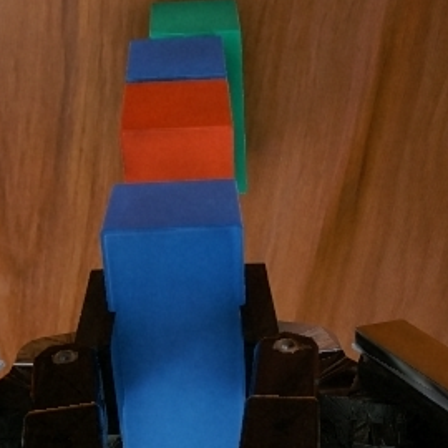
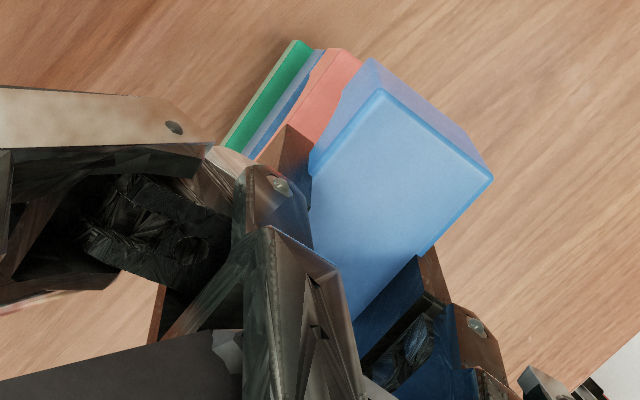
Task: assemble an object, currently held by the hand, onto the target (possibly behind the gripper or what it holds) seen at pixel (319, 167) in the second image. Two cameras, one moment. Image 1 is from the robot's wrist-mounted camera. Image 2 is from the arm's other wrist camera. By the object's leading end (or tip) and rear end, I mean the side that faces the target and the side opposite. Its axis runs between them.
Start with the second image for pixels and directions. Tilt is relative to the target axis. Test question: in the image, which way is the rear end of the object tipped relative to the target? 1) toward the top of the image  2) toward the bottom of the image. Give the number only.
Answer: 2
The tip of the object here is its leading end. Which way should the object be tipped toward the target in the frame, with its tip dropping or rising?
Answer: dropping
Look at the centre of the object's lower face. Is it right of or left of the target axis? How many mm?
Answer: 0.4 mm right
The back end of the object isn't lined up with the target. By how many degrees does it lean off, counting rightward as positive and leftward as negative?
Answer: -8°
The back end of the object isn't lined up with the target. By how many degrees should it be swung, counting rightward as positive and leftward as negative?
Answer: +8°
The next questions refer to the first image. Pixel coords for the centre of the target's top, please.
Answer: (183, 226)
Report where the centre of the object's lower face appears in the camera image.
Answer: (181, 295)
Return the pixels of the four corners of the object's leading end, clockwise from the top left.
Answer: (111, 182), (236, 176), (242, 393), (133, 399)
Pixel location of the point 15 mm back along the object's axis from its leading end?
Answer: (181, 324)
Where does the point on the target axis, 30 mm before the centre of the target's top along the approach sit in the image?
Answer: (184, 295)
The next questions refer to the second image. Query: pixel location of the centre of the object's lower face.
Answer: (336, 192)
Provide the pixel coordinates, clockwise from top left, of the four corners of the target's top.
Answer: (342, 45), (426, 110), (297, 280), (212, 223)
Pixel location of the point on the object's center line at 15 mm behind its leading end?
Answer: (336, 218)
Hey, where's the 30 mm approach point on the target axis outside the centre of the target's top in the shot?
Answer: (334, 190)
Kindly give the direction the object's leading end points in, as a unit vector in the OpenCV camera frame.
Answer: [0.02, -0.39, 0.92]
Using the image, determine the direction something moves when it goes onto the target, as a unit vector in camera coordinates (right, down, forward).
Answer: [-0.12, -0.23, 0.97]
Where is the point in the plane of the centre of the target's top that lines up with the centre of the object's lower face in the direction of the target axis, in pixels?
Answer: (320, 169)
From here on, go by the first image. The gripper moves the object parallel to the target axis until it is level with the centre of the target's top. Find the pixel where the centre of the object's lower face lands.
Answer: (180, 226)
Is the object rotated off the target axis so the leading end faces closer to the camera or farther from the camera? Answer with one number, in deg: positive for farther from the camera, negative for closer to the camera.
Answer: 12
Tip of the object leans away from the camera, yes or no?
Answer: Yes
